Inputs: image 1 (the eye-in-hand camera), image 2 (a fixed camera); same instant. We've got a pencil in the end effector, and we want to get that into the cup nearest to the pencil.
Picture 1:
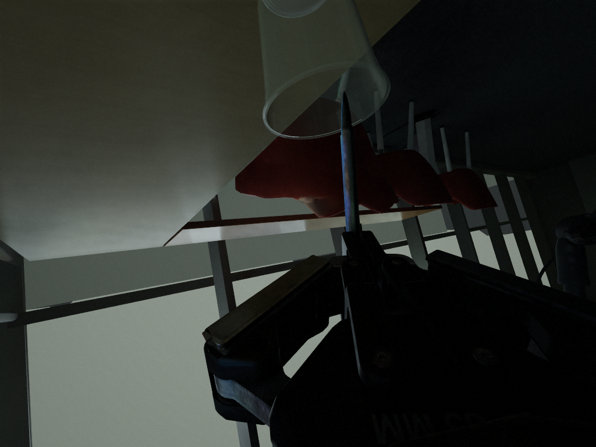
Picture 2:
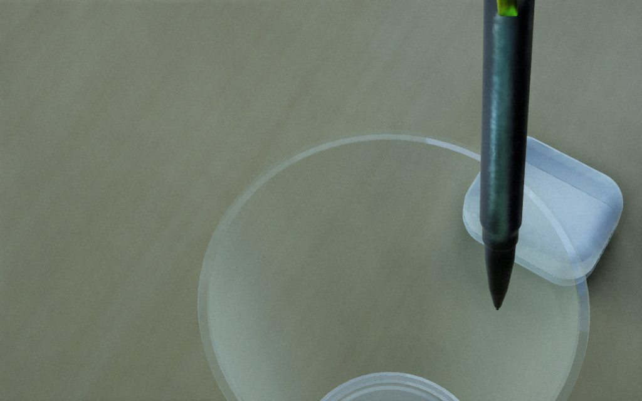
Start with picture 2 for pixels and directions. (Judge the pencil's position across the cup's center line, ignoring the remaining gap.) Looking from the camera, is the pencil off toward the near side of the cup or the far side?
Near side
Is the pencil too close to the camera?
Yes.
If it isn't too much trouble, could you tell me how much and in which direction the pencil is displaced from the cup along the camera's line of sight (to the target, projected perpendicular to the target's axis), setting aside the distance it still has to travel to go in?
2.5 mm toward the camera
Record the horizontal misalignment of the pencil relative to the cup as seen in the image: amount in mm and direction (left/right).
24.8 mm right
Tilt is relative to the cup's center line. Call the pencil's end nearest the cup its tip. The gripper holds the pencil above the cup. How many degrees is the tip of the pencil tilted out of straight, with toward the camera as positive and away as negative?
+8°
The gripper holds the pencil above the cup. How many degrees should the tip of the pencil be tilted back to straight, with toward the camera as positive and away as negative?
-8°
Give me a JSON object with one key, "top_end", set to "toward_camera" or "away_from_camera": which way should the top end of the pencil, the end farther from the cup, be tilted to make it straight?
{"top_end": "toward_camera"}
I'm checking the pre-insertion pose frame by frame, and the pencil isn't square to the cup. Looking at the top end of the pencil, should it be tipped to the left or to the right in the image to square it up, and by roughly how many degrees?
To the right, about 5°
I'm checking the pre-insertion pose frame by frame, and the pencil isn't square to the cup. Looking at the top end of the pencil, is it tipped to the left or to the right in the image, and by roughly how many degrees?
To the left, about 5°
